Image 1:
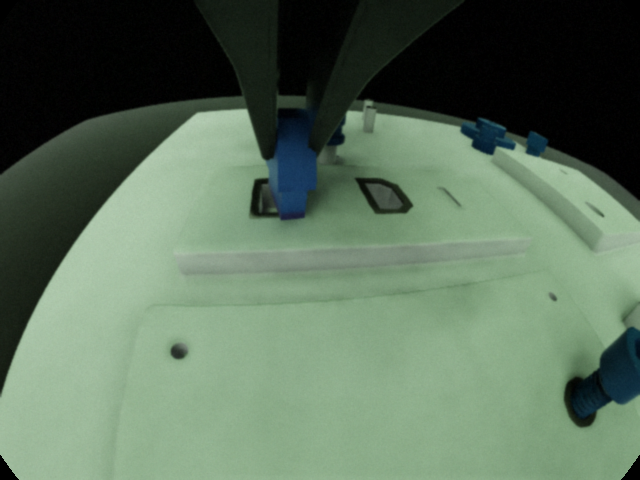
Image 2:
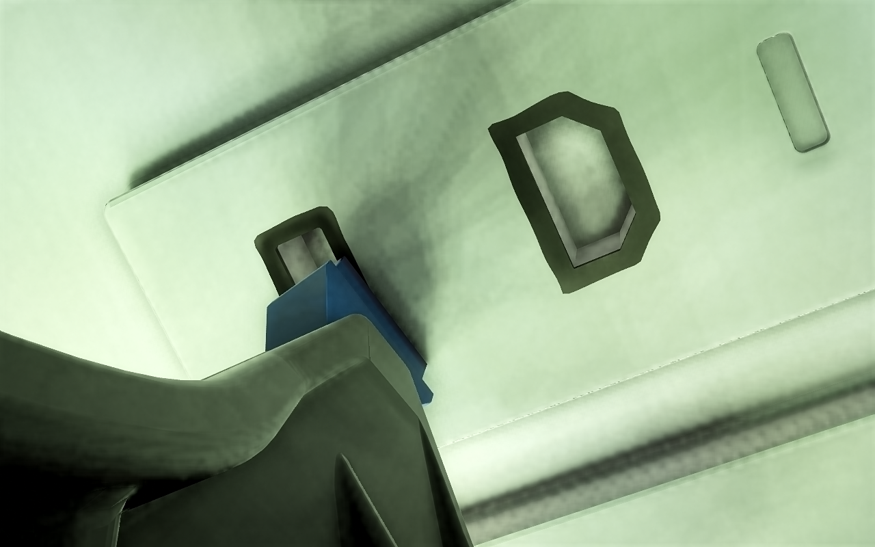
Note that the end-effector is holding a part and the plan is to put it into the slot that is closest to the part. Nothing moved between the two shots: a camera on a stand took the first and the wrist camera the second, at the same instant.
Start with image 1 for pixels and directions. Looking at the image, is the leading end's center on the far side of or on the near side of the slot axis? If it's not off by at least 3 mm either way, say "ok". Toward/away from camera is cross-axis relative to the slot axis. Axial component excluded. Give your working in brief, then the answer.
Image 1: leading end at (284,200), slot at (271,195)
Image 2: leading end at (367,323), slot at (328,300)
Let g be the gap along the axis, d the offset away from image 1's camera, and s the offset to the right in image 1
s ≈ 4.0 mm
In image 1 it looks -1.6 mm out along the axis: 0.87 g + 0.49 d - 0.01 s = -1.6
In image 2 it looks 5.8 mm across the axis (down is positive): -0.94 d + 0.33 s = 5.8
Solving: g = 0.9 mm, d = -4.8 mm
=> near side
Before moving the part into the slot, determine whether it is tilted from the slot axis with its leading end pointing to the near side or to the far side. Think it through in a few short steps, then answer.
If it were straight, the part would be seen about 59° from end-on
It's seen about 57° from end-on
Its tail end leans 59 - 57 = 2° to the near side, so its leading end points to the far side
=> far side
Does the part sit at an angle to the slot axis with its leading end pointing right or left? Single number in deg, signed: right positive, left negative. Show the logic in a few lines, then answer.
Leading end at (284,200)
20 mm back along its center line: (290,135)
If it were straight, that would be at (285,134)
The difference has a component of 4.2 px right
At about 3.93 px/mm, that's 4.2 / 3.93 = 1.1 mm
Its tail end leans asin(1.1 / 20) = 3° that way, so its leading end points left
=> -3
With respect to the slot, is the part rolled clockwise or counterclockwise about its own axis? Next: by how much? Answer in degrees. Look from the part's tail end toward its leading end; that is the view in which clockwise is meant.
11° counterclockwise
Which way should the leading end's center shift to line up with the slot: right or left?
left
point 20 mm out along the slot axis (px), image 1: (270,132)
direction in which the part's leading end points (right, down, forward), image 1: [-0.13, 0.75, 0.65]
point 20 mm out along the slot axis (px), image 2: (278,348)
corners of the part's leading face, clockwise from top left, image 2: (306,282), (344,255), (427,364), (389,389)
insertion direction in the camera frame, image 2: [0.18, -0.25, 0.95]
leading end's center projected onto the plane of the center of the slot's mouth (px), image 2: (369,321)
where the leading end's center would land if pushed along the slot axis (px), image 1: (284,203)
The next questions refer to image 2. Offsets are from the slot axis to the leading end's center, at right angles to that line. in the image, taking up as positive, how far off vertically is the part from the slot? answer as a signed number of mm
-2.6 mm
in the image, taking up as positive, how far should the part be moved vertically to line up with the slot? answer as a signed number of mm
+2.6 mm
